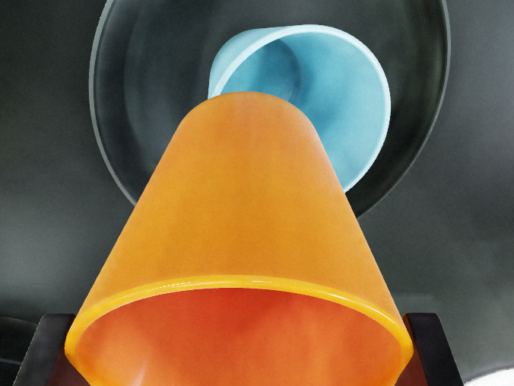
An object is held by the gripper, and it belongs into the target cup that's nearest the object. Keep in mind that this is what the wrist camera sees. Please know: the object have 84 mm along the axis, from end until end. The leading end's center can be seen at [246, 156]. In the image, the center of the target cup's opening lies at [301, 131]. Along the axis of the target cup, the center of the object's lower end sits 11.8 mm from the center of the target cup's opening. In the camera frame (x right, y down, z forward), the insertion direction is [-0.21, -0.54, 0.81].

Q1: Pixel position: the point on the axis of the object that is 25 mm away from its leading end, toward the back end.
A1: [245, 202]
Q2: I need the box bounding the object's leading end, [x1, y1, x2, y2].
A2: [173, 88, 319, 207]
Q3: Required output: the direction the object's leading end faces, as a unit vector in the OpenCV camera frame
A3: [0.01, -0.73, 0.68]
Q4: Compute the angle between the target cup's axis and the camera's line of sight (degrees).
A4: 28
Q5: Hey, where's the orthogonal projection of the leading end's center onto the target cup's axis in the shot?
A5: [311, 142]
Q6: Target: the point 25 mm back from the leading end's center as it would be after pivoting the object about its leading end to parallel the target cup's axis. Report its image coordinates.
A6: [261, 186]
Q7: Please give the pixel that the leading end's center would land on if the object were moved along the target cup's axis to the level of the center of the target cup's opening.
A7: [240, 144]
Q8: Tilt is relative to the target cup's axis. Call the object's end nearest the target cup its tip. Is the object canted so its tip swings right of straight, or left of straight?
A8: Right
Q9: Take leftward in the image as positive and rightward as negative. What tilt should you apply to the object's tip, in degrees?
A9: 12°
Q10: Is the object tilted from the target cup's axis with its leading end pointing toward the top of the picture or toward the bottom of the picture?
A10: Up
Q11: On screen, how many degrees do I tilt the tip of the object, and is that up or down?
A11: 13°, down
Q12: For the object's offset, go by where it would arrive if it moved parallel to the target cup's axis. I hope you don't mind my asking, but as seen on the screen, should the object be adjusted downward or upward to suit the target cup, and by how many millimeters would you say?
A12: Upward, 3.2 mm
